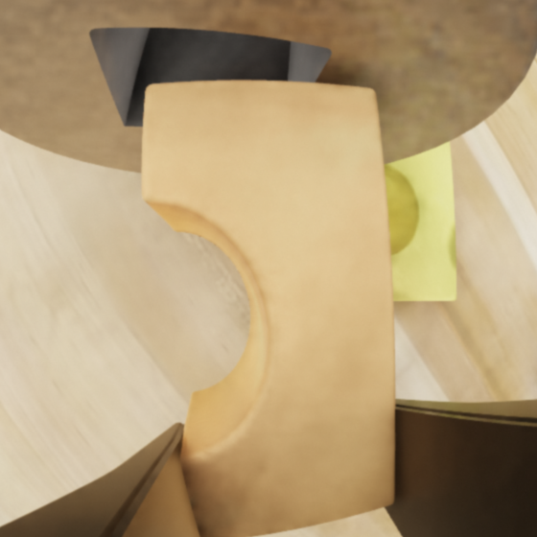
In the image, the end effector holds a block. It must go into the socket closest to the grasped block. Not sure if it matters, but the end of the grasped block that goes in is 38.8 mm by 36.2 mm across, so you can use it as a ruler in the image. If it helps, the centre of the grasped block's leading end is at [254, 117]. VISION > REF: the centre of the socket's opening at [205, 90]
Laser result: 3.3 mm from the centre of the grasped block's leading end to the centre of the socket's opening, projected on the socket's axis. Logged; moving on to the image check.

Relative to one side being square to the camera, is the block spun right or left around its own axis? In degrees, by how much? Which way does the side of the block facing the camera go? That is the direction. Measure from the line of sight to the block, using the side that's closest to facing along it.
Right, 6 degrees

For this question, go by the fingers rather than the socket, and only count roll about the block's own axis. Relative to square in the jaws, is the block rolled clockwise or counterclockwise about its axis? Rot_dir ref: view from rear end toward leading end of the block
Counterclockwise

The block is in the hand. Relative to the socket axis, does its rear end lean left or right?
Right

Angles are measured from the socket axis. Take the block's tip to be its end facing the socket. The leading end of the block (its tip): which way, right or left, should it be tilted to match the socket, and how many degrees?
Right, 6°

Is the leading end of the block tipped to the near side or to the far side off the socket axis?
Near side

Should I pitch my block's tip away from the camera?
Yes.

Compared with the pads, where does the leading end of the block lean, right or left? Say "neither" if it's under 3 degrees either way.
neither

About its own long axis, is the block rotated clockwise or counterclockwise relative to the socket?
Counterclockwise

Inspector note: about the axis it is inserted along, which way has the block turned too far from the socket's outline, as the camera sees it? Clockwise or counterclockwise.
counterclockwise

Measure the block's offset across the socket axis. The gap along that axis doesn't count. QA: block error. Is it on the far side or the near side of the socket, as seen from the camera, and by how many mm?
Far side, 4.0 mm

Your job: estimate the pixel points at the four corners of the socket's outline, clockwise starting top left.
[87, 28], [334, 49], [284, 136], [124, 126]

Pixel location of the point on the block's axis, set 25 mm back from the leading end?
[259, 241]

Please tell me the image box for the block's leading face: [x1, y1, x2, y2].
[144, 81, 378, 148]

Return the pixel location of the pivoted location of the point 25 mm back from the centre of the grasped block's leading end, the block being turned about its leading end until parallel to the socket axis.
[247, 240]

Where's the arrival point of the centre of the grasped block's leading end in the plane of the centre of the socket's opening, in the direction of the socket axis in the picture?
[256, 104]
